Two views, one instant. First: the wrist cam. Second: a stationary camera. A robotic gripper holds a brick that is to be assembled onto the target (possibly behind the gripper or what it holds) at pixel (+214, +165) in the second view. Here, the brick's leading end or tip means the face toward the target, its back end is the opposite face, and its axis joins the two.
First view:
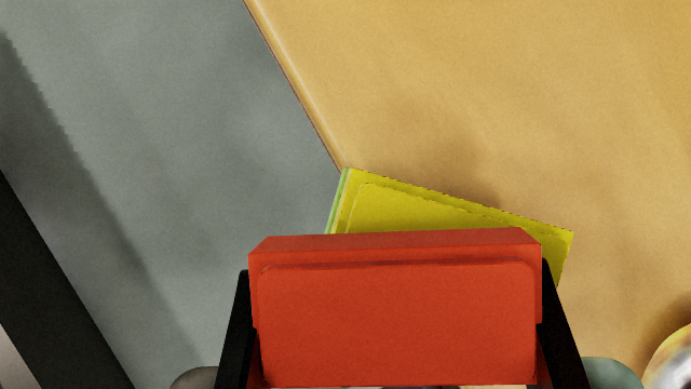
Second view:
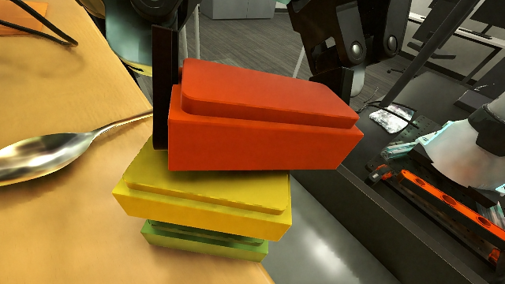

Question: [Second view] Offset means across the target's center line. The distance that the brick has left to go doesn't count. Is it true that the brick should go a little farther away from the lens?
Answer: No
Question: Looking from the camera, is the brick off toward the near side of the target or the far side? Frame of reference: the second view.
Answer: Far side
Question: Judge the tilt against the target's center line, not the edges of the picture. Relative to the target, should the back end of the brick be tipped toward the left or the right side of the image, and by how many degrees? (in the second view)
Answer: Toward the left side, 6 degrees
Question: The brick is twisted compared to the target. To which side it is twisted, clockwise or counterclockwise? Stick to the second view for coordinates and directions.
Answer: Counterclockwise
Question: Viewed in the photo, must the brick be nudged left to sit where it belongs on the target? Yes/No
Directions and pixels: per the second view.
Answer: Yes
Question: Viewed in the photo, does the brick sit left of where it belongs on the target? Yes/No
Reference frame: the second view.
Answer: No
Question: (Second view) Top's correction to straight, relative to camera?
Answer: 6° toward the camera.
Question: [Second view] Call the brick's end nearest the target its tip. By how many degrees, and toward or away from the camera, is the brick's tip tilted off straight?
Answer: 6 degrees, toward the camera.
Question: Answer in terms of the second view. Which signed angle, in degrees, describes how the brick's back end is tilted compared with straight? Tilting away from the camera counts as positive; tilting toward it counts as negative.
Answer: +6°
